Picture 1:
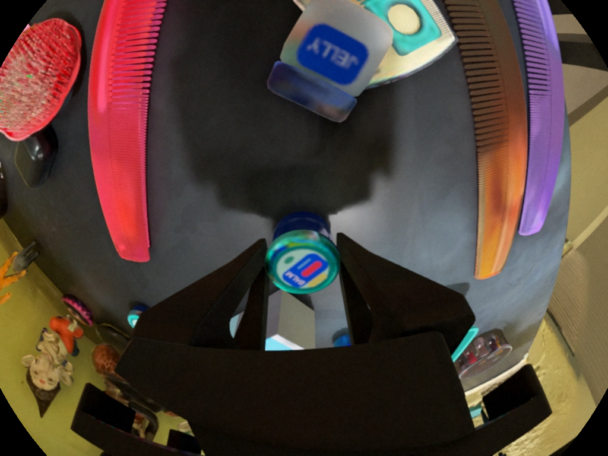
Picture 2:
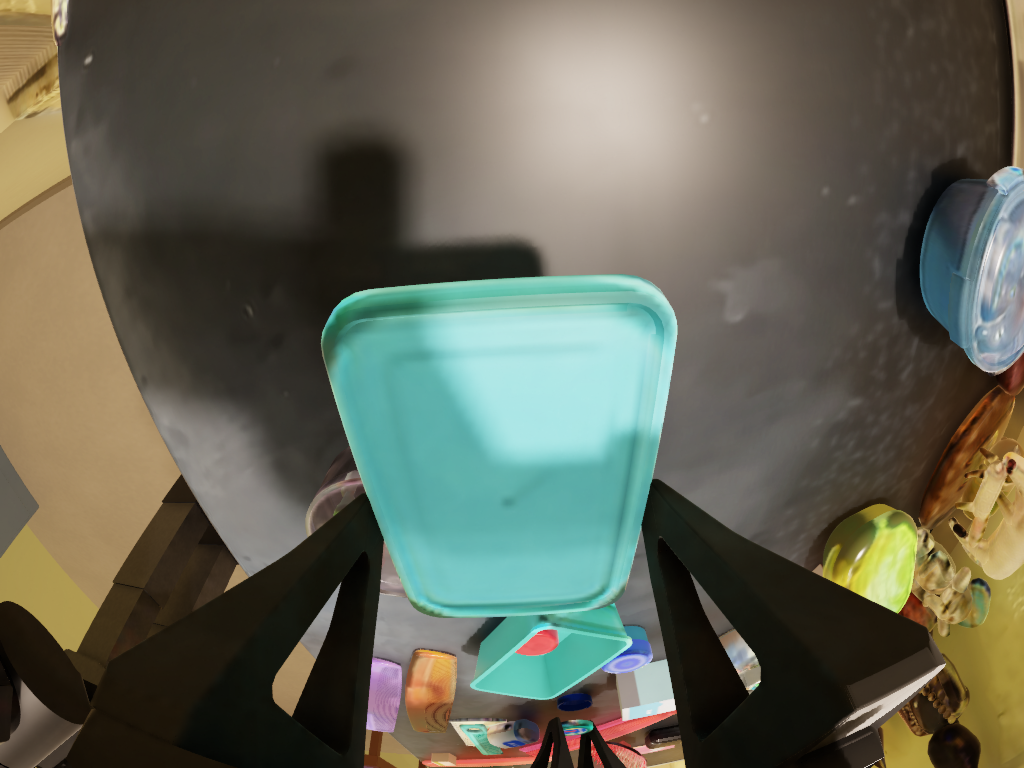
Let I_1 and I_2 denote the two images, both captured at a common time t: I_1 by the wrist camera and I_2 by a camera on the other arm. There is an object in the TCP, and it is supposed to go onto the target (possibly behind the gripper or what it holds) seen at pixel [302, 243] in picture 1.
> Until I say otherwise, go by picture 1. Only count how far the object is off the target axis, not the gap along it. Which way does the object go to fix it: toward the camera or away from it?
Away from the camera, 4.2 mm.
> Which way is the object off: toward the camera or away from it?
Toward the camera, 4.2 mm.
